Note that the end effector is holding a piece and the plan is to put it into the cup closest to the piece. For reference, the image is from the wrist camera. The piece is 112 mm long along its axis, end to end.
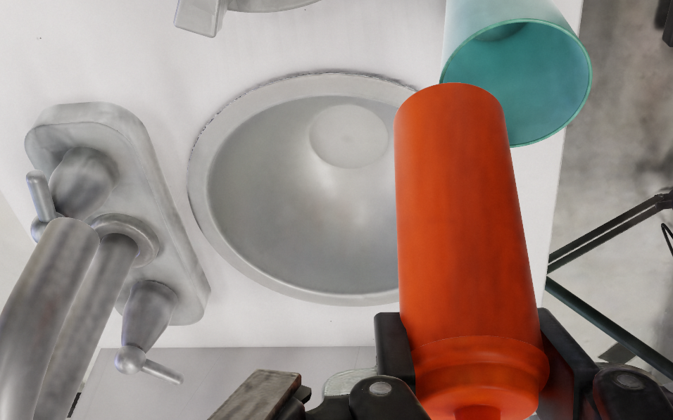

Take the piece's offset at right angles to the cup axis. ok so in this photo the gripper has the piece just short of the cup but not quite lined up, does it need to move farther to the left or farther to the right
farther to the right
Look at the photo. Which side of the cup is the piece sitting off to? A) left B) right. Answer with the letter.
A
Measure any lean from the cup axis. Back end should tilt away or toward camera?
toward
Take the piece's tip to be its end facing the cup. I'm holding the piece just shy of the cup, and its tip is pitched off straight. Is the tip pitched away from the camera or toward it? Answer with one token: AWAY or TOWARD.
TOWARD
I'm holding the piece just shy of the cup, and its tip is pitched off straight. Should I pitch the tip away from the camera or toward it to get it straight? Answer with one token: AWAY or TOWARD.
AWAY
